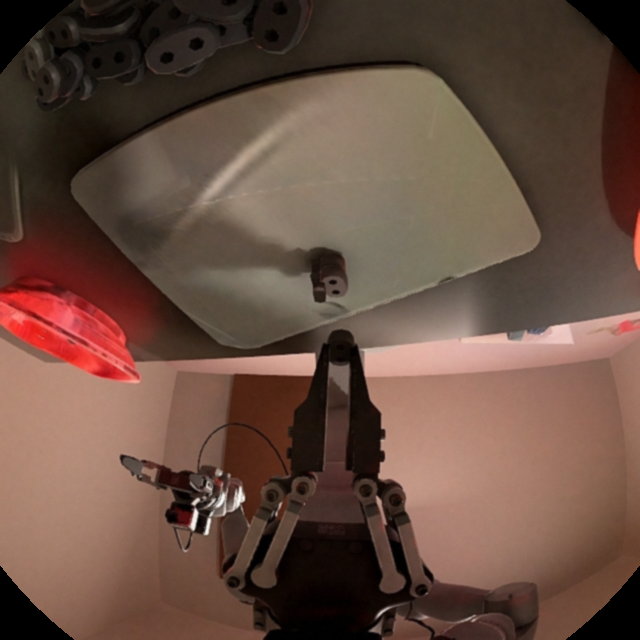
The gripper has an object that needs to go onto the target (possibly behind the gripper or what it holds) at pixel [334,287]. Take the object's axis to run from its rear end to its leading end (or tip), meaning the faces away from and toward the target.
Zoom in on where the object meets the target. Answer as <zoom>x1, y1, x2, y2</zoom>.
<zoom>270, 250, 420, 400</zoom>
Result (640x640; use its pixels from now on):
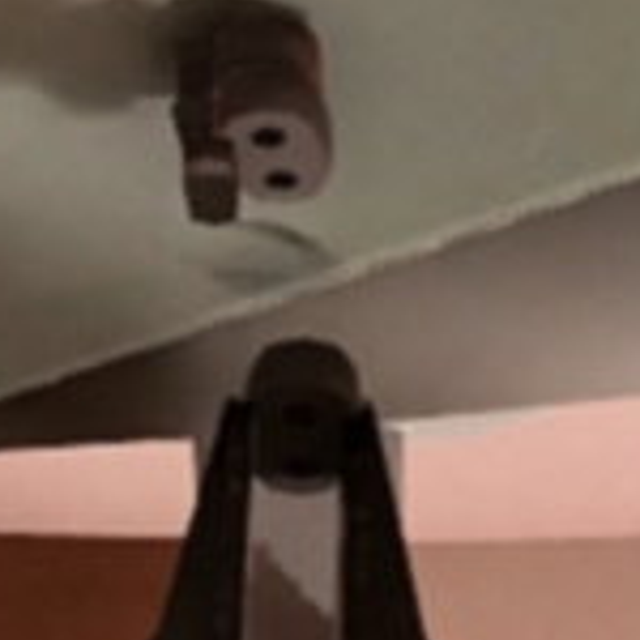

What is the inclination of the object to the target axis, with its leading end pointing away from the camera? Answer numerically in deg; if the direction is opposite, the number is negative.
20

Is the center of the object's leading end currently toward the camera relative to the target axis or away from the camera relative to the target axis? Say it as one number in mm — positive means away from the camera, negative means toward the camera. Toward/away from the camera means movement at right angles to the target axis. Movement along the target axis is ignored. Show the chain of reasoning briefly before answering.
Leading end at [302, 396], target at [274, 159]
Gap along the axis ≈ 25.2 mm
Pushed straight on, it lands at [302, 214]
Its miss has a component of 54.6 px away from the camera
Scale that way ≈ 4.51 px/mm
Offset = 54.6 / 4.51 = 12.1 mm
=> 12.1

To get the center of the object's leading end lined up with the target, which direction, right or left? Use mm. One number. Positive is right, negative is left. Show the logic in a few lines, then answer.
Leading end at [302, 396], target at [274, 159]
Gap along the axis ≈ 25.2 mm
Pushed straight on, it lands at [302, 214]
Its miss has a component of 27.8 px right
Scale that way ≈ 8.15 px/mm
Offset = 27.8 / 8.15 = 3.4 mm
=> -3.4

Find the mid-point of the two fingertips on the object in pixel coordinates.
[299, 391]

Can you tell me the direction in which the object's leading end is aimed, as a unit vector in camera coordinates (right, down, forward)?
[0.07, -0.67, 0.74]

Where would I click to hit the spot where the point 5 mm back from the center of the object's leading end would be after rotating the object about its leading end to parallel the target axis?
[301, 436]
